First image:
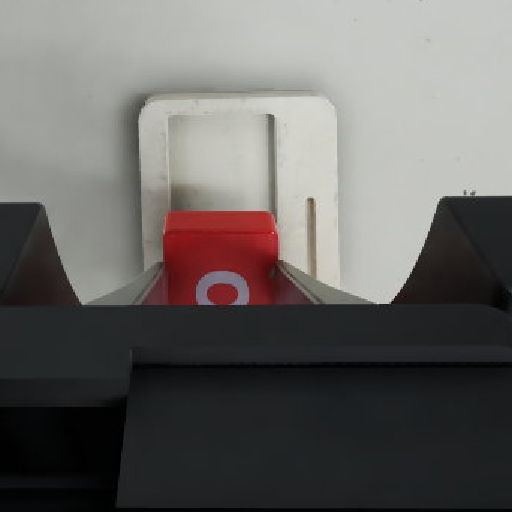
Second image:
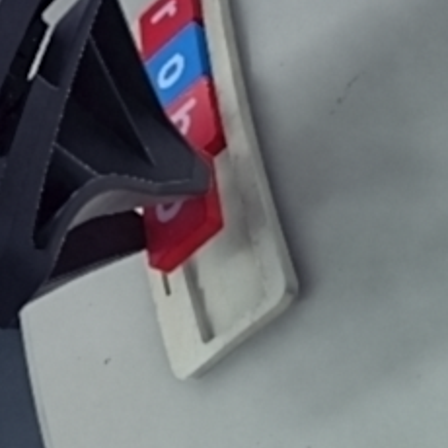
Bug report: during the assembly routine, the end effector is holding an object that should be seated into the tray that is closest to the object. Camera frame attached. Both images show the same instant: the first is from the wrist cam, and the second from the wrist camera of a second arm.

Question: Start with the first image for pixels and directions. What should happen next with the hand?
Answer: Swing the object's rear end 4° closer to the camera, pivoting on its leading end. Shift the object 1.7 mm right and 4.8 mm closer to the camera. Then push it straight in.

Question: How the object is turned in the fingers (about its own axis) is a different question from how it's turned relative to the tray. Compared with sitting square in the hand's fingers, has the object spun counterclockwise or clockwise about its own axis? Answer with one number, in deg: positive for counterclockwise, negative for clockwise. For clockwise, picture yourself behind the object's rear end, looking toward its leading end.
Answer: -1

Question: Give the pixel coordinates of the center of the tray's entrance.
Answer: [223, 223]

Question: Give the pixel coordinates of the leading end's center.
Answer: [220, 261]

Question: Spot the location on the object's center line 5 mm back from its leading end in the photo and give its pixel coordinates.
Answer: [220, 273]

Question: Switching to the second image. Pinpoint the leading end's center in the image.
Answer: [189, 214]

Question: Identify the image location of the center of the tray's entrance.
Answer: [210, 236]

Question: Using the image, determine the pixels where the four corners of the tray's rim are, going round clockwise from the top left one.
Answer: [164, 186], [225, 133], [268, 295], [203, 347]

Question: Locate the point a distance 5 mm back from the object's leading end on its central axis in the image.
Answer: [179, 210]

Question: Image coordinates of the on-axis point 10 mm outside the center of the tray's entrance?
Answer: [193, 230]

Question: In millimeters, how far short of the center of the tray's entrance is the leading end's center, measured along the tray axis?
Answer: 12.1 mm

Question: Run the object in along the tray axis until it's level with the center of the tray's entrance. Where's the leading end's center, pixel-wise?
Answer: [211, 222]

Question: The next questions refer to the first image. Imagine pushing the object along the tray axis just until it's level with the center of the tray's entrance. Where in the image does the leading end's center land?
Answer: [219, 238]
